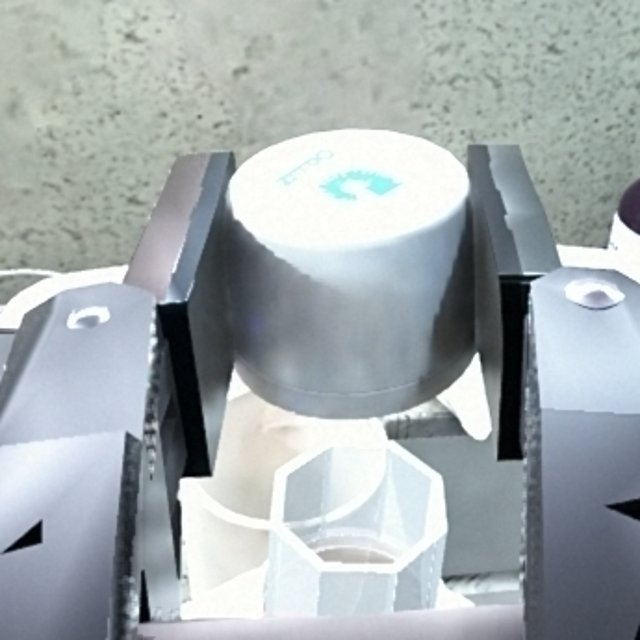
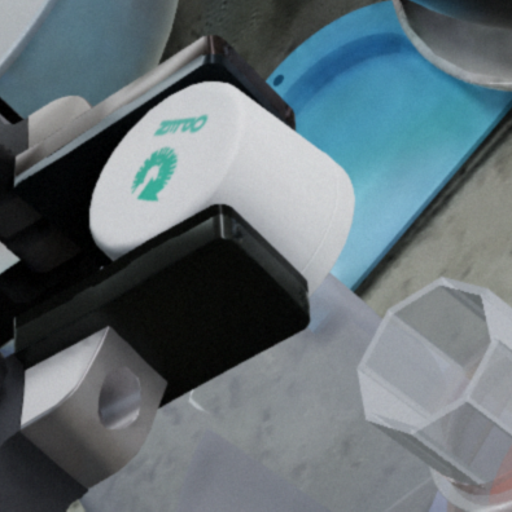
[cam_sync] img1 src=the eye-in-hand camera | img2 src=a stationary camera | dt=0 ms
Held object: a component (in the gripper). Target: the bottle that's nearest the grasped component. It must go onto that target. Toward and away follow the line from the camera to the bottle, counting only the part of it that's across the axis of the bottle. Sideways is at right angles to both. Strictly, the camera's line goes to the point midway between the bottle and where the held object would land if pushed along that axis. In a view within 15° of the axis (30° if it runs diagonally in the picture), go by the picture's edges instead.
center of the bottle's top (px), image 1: (359, 500)
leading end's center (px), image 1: (356, 335)
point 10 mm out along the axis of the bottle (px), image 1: (364, 447)
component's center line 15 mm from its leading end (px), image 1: (351, 236)
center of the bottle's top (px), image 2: (426, 354)
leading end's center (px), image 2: (269, 253)
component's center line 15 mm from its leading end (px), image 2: (201, 195)
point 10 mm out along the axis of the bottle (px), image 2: (386, 324)
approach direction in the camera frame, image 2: [0.59, 0.49, 0.64]
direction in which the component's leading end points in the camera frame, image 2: [0.62, 0.56, 0.55]
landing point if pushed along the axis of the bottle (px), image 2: (402, 353)
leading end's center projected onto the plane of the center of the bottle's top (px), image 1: (339, 522)
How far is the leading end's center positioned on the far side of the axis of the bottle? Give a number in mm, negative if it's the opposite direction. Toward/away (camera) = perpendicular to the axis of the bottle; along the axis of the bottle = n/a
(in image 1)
-4
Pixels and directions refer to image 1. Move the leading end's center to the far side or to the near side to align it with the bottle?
far side
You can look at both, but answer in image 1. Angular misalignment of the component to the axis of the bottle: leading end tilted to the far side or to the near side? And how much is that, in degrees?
2° to the far side
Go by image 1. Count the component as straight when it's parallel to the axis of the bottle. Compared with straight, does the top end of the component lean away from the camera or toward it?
toward
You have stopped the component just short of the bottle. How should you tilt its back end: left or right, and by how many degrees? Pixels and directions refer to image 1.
Right, 6°
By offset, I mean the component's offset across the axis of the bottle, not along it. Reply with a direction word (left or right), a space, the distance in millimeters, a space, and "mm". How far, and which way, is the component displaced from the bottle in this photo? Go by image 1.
left 3 mm
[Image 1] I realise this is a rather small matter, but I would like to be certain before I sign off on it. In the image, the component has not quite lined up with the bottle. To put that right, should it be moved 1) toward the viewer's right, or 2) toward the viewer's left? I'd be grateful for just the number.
1
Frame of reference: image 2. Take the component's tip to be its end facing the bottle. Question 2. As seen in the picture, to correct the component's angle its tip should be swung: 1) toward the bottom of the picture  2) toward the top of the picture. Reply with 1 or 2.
2
